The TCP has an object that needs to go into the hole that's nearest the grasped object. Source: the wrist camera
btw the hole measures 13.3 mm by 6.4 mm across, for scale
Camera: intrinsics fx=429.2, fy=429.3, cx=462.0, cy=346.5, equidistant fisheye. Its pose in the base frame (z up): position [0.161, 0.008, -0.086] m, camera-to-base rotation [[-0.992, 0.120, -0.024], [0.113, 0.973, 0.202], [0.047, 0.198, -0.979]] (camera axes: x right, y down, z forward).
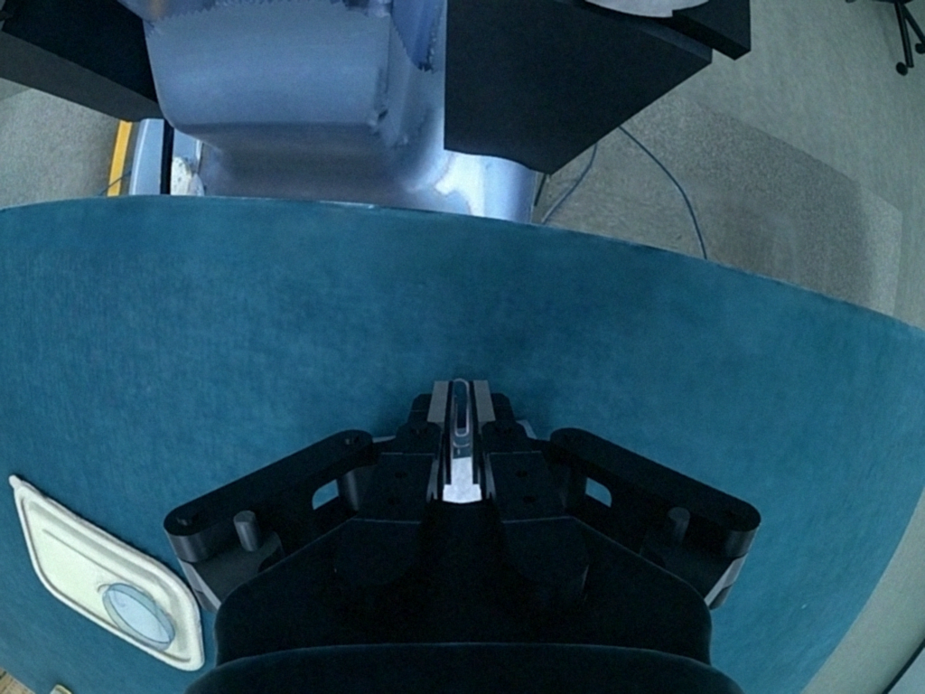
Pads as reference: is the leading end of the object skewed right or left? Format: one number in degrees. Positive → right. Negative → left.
0
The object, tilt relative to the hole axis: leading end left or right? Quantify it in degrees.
Left, 6°
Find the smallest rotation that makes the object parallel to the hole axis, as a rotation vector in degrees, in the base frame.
[-1, 0, 6]
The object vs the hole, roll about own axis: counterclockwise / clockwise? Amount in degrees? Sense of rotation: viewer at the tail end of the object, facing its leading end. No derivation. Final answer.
Counterclockwise, 4°
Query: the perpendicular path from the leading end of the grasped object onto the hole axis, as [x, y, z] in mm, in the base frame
[7.7, 0.0, -2.0]
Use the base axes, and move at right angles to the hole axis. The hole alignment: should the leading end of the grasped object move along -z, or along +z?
-z
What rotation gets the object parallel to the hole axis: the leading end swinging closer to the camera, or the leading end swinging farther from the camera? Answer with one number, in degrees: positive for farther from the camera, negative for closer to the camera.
1
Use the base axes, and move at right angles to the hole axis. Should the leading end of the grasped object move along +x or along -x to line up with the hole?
+x
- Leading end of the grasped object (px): (461, 448)
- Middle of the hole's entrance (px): (443, 453)
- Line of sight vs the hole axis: 65°
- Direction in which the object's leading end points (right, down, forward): [0.01, 0.98, 0.18]
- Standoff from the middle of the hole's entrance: 2.3 mm
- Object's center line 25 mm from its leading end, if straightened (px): (454, 387)
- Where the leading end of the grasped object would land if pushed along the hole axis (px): (462, 453)
